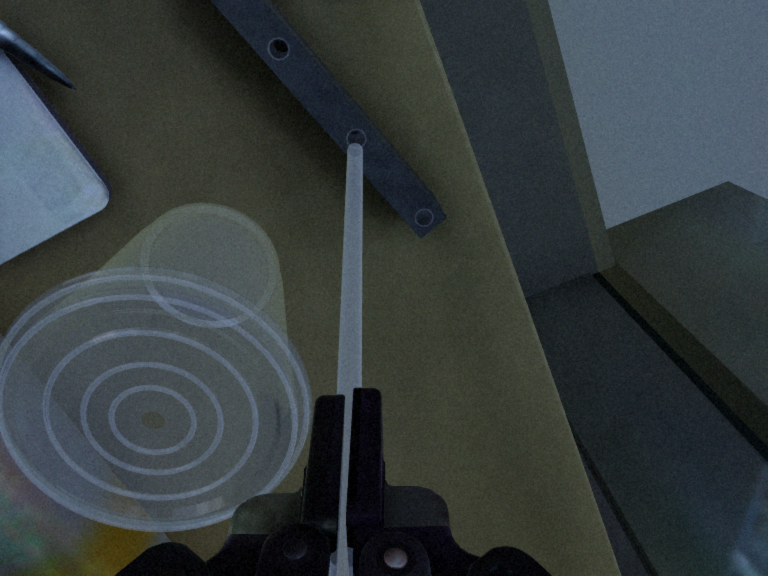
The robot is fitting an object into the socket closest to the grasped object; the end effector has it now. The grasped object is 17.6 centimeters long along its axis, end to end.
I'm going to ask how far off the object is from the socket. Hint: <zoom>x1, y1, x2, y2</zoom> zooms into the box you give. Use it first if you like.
<zoom>310, 110, 410, 210</zoom>
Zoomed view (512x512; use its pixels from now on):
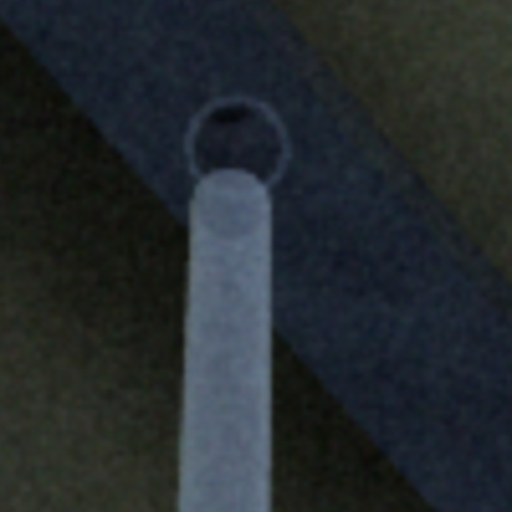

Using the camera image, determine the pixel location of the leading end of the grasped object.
(231,204)

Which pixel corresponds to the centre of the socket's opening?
(237,148)

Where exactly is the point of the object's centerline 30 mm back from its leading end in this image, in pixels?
(226,410)

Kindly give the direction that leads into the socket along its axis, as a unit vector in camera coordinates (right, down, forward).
[-0.09, -0.43, 0.90]

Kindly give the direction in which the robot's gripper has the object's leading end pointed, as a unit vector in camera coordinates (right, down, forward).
[-0.02, -0.64, 0.77]

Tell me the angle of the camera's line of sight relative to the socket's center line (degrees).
12.7°

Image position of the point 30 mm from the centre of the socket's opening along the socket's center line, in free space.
(260,245)

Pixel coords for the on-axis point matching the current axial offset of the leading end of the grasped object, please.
(238,155)

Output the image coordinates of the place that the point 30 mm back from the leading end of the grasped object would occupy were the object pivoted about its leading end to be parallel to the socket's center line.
(253,308)

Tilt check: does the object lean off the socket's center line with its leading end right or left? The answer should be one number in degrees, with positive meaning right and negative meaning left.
+3.8

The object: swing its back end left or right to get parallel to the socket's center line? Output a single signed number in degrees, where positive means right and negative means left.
+3.8

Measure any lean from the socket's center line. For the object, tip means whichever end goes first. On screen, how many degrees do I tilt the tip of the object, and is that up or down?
14.2°, down

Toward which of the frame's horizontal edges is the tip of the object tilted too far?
Toward the top edge

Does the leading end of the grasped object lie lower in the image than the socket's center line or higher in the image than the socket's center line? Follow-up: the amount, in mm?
Lower, 3.7 mm

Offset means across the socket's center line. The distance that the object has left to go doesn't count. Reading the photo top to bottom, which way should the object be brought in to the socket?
Toward the top
